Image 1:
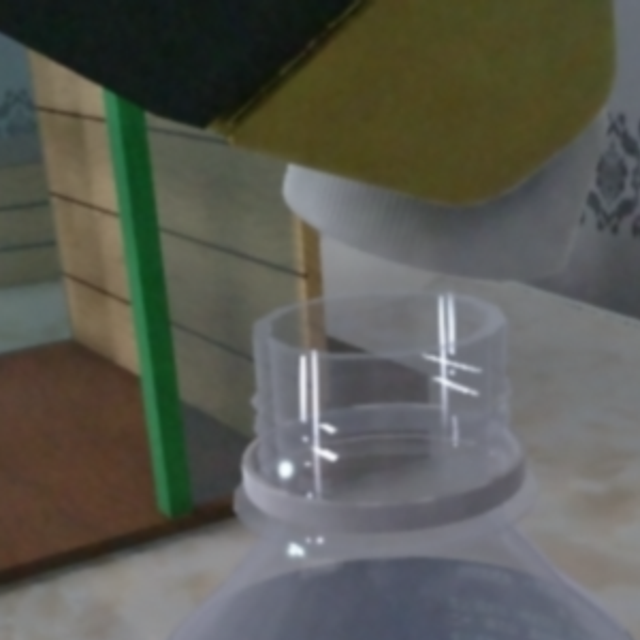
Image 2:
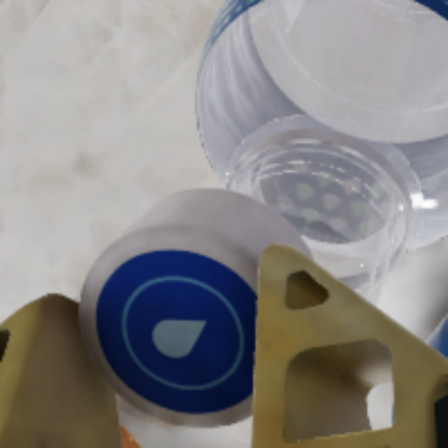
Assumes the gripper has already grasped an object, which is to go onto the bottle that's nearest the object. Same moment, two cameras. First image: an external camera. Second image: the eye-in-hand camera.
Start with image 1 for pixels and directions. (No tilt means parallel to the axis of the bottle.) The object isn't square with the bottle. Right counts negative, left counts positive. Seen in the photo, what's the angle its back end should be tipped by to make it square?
15.5°
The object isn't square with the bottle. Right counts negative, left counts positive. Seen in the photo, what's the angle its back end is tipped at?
-15.5°
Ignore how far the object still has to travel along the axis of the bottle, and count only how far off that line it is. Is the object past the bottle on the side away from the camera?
Yes
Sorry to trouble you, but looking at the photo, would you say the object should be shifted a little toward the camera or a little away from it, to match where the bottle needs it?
toward
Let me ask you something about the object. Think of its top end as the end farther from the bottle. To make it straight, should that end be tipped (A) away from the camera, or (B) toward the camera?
A
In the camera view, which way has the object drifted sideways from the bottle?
To the right
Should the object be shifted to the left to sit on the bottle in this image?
Yes
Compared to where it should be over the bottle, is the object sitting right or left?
right
